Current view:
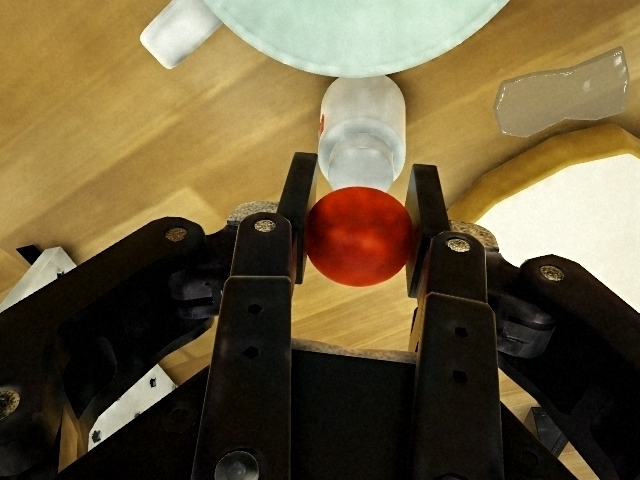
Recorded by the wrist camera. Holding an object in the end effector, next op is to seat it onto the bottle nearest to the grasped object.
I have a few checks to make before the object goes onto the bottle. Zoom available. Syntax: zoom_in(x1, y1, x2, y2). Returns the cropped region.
zoom_in(280, 120, 480, 320)
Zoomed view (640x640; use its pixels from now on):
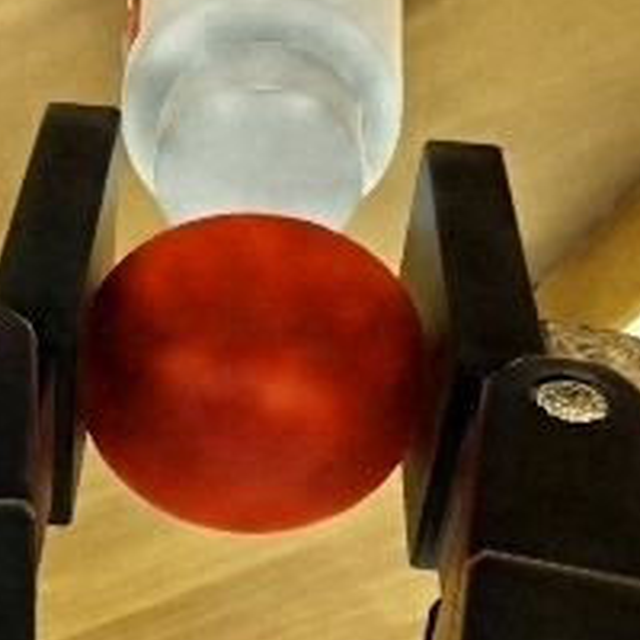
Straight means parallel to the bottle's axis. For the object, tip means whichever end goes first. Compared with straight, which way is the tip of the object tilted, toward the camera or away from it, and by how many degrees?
Away from the camera, 2.7°
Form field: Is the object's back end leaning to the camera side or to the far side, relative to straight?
The back end leans 2.7° to the camera side.
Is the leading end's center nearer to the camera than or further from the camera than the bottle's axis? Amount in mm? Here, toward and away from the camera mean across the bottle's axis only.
nearer, 2.6 mm
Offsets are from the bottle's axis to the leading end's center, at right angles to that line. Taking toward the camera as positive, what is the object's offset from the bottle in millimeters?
2.6 mm
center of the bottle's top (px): [257, 182]
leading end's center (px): [251, 356]
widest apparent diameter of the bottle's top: 214 px
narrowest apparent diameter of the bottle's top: 179 px
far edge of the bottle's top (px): [254, 269]
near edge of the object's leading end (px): [256, 208]
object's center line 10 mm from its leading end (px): [247, 429]
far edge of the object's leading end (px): [246, 485]
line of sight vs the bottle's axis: 32.8 deg
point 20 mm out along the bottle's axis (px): [253, 299]
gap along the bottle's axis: 31.7 mm
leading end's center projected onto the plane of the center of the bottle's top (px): [258, 161]
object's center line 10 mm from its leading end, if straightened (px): [248, 434]
